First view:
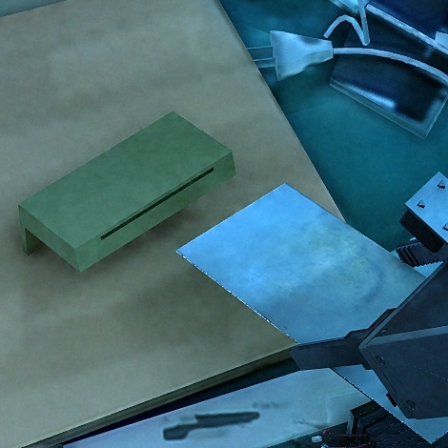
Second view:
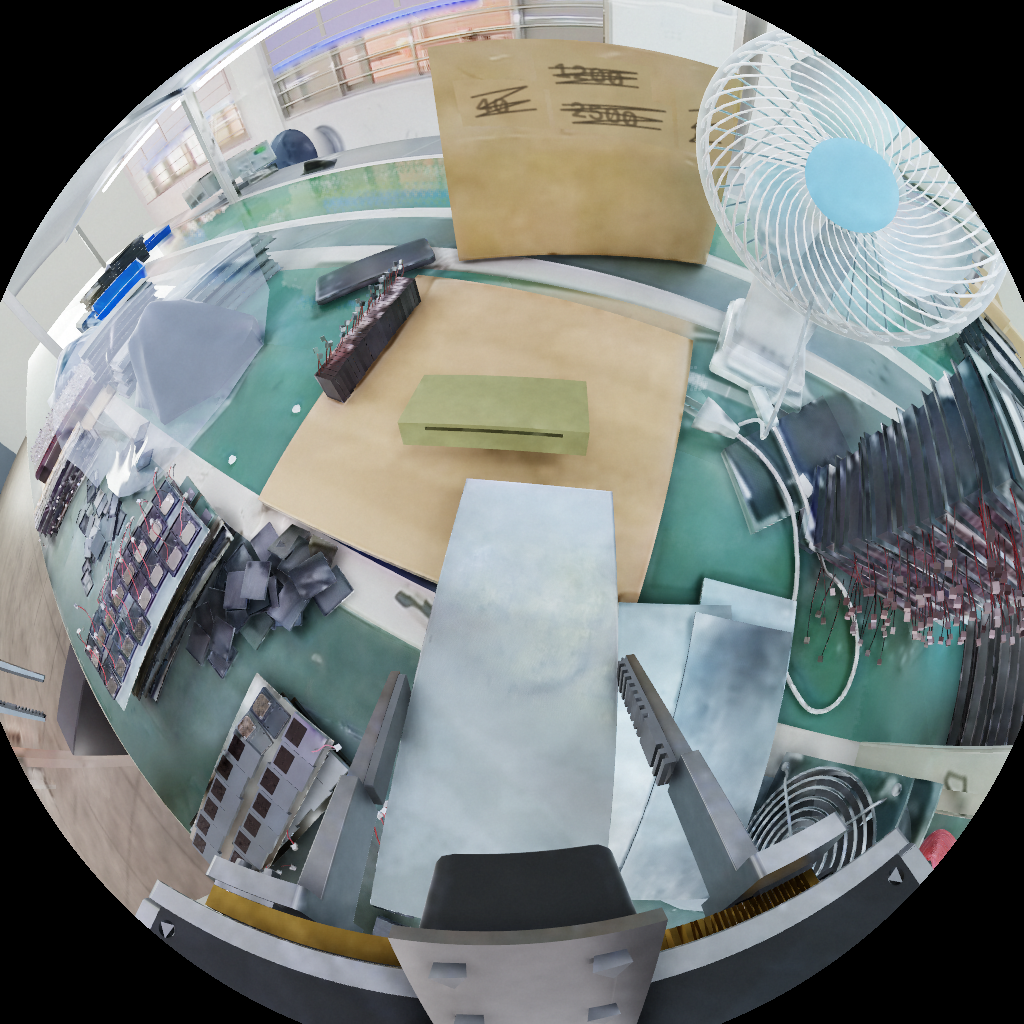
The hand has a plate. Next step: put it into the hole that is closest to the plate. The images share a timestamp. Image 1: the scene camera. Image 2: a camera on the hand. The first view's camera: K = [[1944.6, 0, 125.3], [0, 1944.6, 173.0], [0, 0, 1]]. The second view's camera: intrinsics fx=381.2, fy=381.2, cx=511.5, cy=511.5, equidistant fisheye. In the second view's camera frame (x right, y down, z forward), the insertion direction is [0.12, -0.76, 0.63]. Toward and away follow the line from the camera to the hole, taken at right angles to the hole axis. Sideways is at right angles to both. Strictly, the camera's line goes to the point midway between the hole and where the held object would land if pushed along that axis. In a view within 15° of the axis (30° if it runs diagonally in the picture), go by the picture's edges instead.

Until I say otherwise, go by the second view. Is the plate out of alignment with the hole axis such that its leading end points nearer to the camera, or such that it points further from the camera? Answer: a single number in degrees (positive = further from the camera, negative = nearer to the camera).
0.2
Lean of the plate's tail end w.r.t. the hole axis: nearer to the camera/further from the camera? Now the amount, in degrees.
0.2° nearer
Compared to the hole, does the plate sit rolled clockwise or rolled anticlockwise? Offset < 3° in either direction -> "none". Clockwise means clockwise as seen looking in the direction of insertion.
none
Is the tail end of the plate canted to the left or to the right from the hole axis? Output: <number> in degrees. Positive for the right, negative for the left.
-0.4
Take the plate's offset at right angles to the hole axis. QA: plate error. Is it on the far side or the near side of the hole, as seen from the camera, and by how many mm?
Far side, 9.2 mm
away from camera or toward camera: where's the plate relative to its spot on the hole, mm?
away from camera, 9.2 mm
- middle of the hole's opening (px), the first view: [157, 203]
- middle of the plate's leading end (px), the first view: [231, 216]
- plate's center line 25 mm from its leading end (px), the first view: [259, 236]
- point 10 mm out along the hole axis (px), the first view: [168, 211]
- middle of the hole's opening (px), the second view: [492, 431]
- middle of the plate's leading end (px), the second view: [539, 485]
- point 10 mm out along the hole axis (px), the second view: [489, 442]
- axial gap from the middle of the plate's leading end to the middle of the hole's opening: 27.3 mm
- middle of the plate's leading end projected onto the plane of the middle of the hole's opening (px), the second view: [542, 451]
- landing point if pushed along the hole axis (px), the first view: [201, 195]
